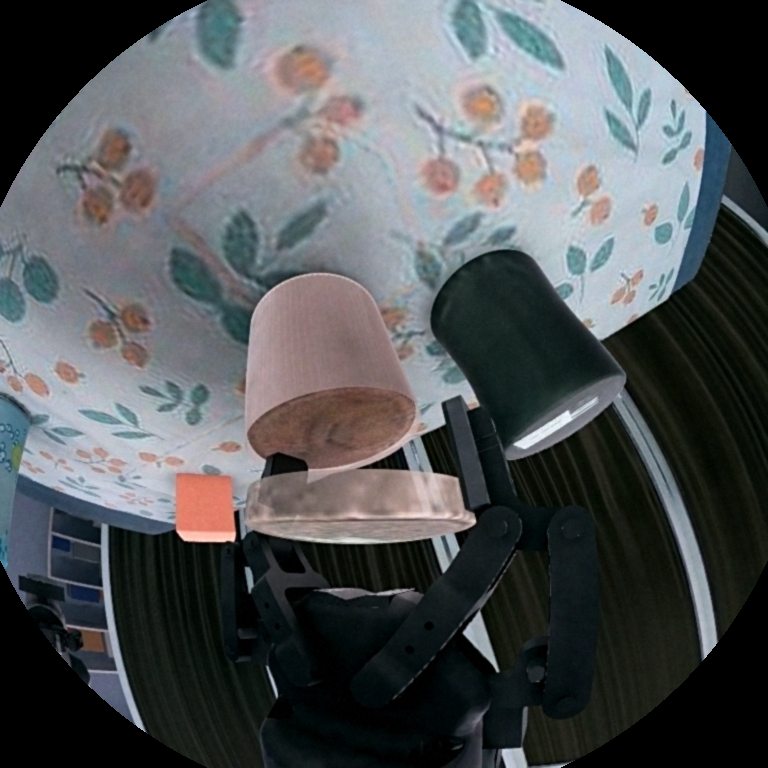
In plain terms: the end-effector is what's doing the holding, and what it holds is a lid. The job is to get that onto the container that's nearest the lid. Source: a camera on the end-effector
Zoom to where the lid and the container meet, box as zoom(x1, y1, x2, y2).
zoom(220, 230, 570, 580)
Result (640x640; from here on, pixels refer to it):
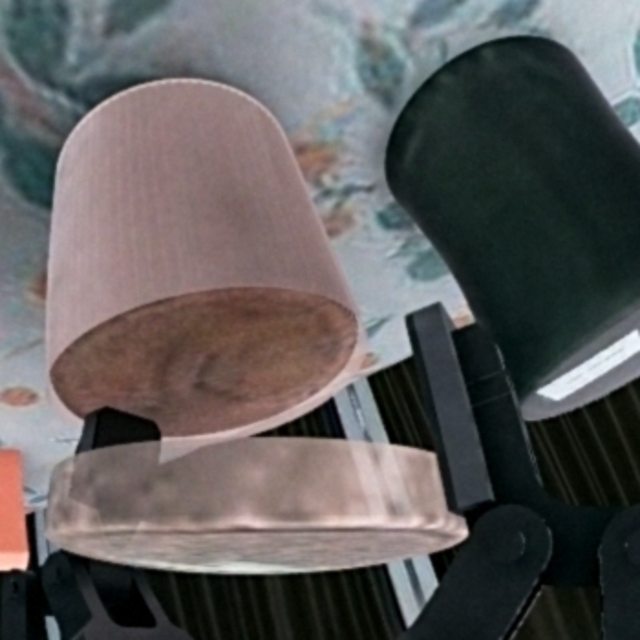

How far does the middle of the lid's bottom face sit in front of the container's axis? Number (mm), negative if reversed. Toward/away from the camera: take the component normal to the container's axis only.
7.6

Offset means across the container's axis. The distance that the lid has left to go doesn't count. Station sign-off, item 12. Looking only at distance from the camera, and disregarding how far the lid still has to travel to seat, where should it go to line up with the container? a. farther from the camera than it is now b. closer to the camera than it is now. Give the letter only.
a

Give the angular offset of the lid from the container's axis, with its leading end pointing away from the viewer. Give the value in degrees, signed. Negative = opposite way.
-0.8

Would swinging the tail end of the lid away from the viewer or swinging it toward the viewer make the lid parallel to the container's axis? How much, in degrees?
Toward, 0.8°

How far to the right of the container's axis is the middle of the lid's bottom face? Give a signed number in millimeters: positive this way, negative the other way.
4.2

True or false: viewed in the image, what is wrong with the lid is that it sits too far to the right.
True

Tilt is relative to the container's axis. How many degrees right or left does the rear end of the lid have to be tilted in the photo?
12.4° right.

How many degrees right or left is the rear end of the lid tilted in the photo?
12.4° left.

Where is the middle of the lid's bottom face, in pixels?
[256, 501]

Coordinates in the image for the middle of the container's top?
[209, 378]

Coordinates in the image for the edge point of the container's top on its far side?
[222, 432]

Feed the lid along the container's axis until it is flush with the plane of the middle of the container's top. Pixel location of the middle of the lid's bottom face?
[223, 360]
